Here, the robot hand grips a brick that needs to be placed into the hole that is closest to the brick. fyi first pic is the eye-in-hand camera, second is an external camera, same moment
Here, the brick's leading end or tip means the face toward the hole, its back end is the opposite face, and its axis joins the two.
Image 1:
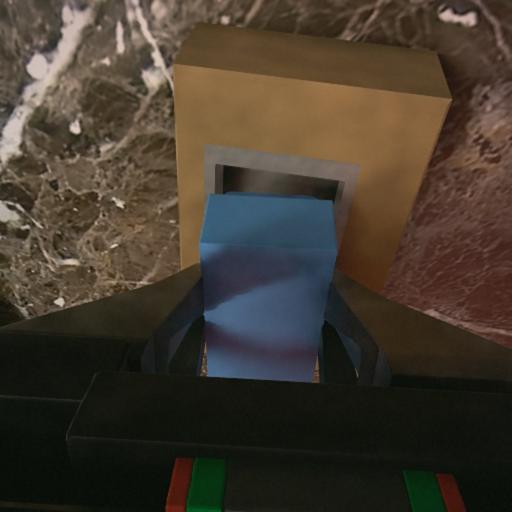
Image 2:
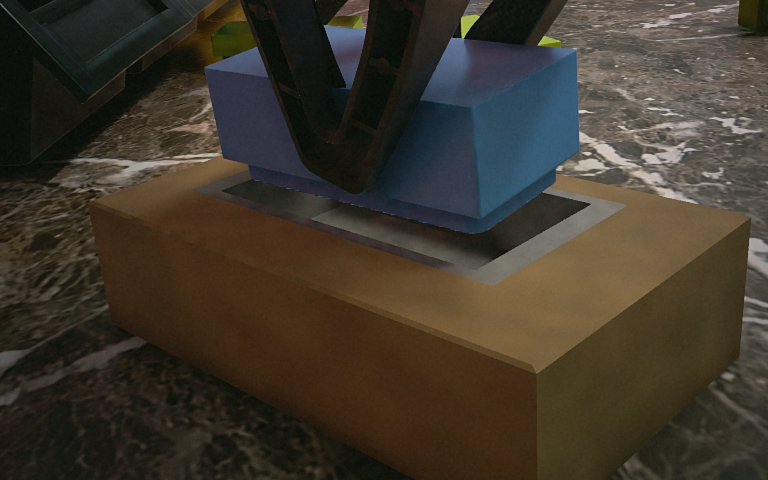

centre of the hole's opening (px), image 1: (268, 262)
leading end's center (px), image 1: (266, 271)
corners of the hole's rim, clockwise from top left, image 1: (215, 163), (345, 181), (308, 336), (211, 322)
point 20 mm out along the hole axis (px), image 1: (260, 312)
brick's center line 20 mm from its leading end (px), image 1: (263, 323)
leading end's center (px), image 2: (395, 178)
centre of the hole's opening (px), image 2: (395, 197)
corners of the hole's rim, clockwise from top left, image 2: (220, 191), (340, 145), (592, 203), (475, 270)
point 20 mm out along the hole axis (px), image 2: (388, 96)
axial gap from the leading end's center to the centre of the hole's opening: 3.7 mm
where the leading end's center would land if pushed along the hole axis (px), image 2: (396, 196)
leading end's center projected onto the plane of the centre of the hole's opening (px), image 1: (267, 262)
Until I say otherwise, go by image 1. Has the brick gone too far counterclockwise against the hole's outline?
Yes
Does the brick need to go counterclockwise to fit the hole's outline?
No
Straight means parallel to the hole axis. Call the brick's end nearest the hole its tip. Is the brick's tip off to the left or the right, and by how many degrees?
The left, 4.2°
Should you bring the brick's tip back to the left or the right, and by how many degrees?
The right, 4.2°
